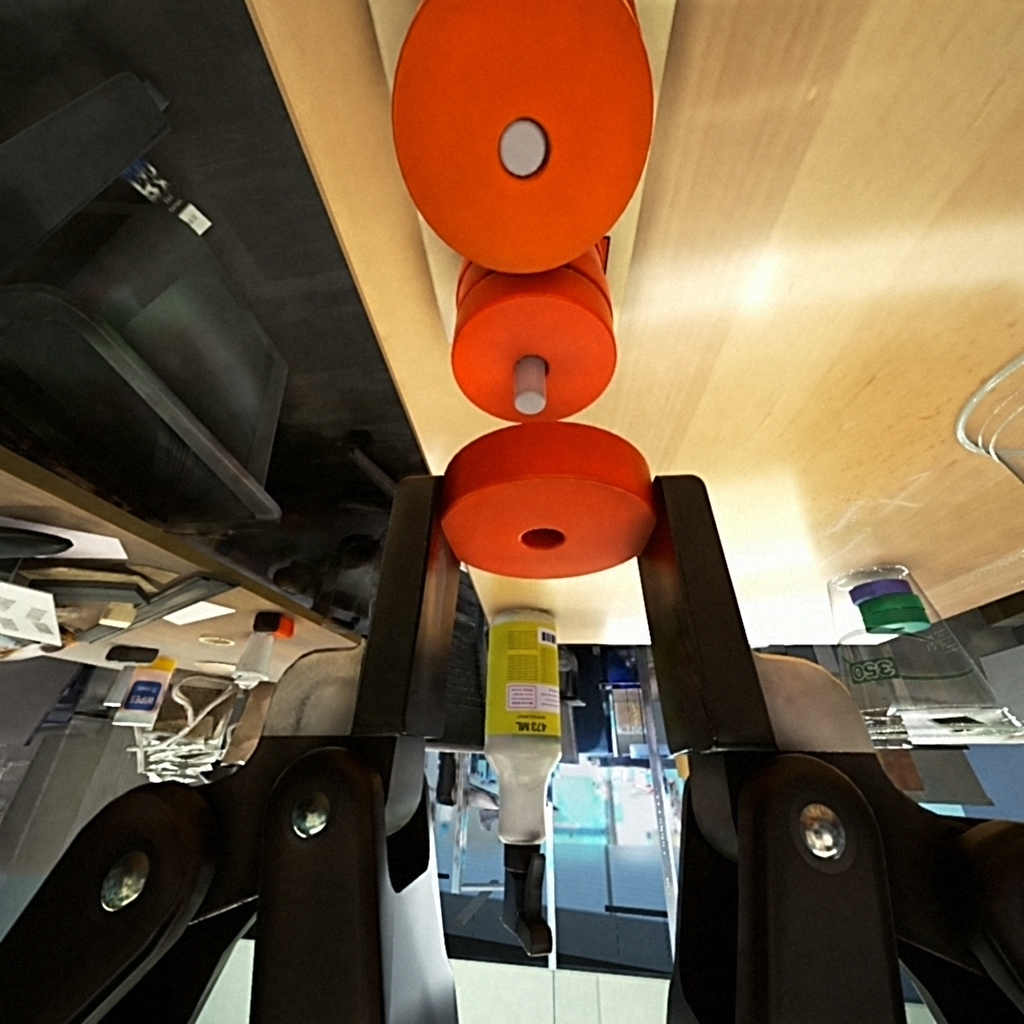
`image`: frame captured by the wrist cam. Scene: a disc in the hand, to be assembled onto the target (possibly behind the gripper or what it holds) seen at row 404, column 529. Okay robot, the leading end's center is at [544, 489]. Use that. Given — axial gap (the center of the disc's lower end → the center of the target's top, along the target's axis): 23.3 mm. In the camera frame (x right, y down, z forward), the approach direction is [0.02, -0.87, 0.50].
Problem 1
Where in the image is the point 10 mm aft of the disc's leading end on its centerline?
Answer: [546, 538]
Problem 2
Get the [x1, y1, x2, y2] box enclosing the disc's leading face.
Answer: [442, 418, 650, 536]
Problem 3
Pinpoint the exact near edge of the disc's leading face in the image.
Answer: [545, 418]
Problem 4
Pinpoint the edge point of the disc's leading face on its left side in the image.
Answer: [444, 491]
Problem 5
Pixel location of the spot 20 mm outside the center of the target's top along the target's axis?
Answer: [530, 482]
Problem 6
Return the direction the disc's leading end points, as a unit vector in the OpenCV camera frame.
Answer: [0.01, -0.86, 0.51]
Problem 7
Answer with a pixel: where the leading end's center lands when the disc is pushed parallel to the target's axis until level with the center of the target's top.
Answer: [542, 395]
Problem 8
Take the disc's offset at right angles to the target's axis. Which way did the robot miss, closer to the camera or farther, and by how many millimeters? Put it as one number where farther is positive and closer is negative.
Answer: -2.3 mm
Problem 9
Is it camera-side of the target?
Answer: Yes.
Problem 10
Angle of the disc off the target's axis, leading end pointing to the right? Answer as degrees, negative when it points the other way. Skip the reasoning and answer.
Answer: 0
